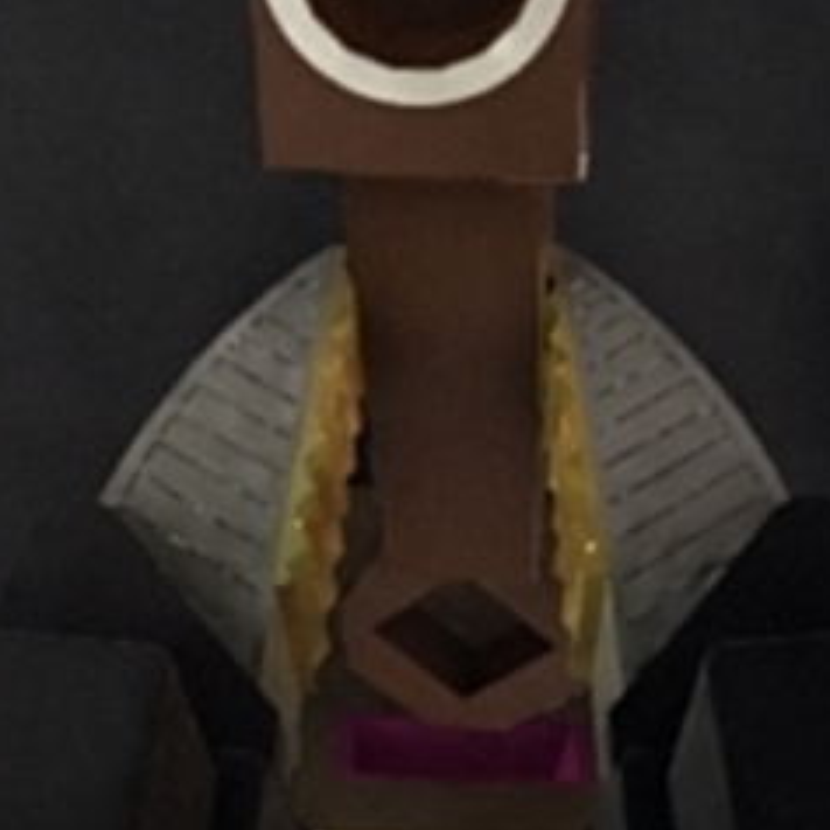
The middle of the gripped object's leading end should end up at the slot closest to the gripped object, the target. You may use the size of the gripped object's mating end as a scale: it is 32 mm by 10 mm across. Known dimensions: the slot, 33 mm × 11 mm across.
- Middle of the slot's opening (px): (465, 749)
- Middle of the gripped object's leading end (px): (469, 702)
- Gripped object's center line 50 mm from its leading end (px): (467, 411)
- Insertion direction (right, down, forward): [-0.11, 0.92, 0.37]
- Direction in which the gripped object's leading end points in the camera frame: [0.01, 0.94, 0.34]
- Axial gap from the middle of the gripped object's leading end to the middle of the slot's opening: 11.9 mm
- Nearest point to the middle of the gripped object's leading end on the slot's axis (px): (475, 701)
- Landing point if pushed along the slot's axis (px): (460, 750)
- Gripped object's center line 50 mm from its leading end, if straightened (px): (520, 423)

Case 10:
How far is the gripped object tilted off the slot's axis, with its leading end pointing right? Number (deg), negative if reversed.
7

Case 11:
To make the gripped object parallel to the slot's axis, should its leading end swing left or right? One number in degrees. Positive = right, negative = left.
-7

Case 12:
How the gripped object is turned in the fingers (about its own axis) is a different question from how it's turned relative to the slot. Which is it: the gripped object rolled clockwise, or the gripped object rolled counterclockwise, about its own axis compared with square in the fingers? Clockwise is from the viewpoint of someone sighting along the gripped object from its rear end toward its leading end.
Clockwise

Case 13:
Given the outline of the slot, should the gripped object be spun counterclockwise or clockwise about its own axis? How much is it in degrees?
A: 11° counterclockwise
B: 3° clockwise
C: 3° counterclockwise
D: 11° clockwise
A

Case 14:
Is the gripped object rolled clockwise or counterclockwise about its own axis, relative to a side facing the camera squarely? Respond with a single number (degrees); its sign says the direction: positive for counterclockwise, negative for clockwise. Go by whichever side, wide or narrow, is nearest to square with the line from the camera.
-9
